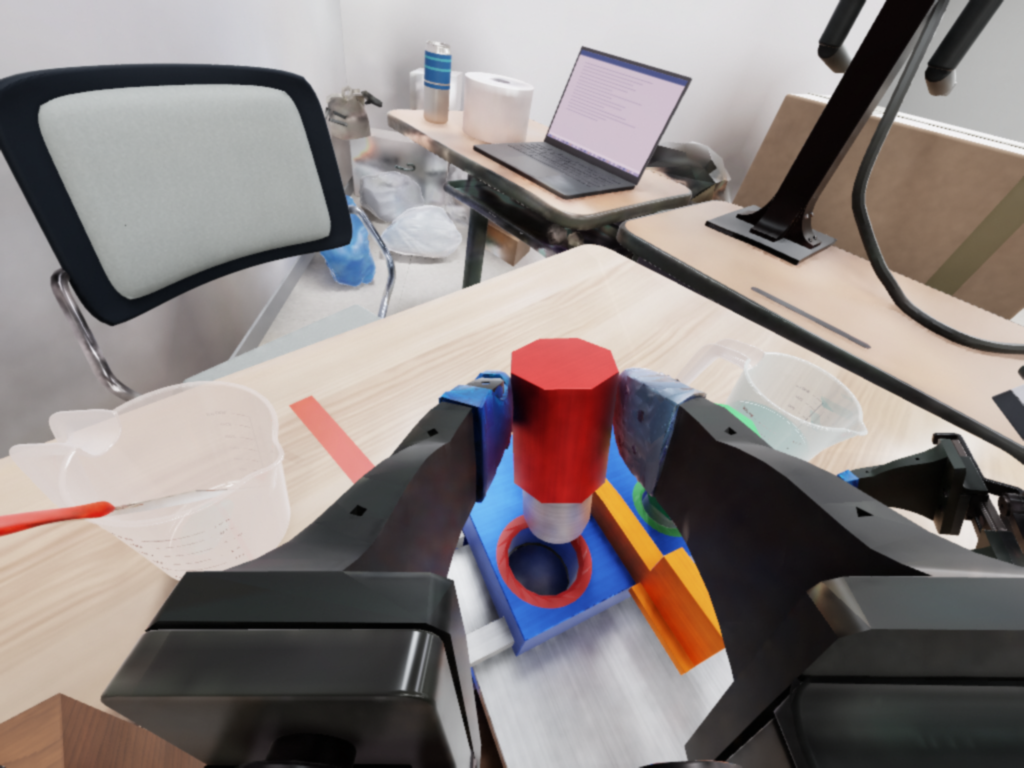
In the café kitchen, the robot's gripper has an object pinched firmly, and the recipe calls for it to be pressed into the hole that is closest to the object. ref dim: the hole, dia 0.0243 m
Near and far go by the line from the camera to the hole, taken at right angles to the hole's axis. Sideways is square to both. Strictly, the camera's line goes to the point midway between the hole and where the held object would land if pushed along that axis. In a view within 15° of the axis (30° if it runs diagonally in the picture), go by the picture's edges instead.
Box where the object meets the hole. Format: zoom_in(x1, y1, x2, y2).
zoom_in(440, 290, 790, 640)
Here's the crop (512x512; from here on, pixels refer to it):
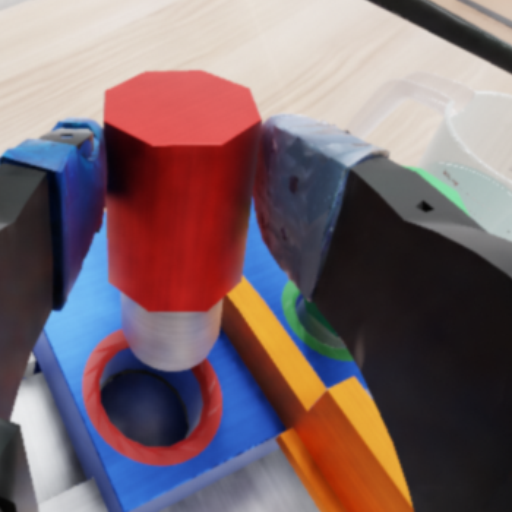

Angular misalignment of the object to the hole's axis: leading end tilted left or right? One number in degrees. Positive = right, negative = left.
14

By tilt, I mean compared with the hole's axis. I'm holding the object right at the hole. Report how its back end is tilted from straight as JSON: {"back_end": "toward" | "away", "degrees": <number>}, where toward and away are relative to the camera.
{"back_end": "away", "degrees": 5}

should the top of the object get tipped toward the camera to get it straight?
yes

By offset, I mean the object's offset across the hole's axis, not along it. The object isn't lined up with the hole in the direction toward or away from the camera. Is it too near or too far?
Too far

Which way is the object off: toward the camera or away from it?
Away from the camera, 11.3 mm.

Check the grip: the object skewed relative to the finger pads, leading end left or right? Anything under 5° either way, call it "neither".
neither

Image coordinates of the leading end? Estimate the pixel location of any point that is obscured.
(169, 335)

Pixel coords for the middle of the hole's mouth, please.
(153, 389)

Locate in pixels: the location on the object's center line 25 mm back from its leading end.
(172, 258)

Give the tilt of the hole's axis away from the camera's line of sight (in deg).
28

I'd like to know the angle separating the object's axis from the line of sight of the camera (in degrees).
40

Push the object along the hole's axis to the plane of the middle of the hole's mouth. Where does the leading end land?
(164, 347)

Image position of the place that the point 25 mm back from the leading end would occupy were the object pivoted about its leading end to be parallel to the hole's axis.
(196, 275)

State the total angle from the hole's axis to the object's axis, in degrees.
15
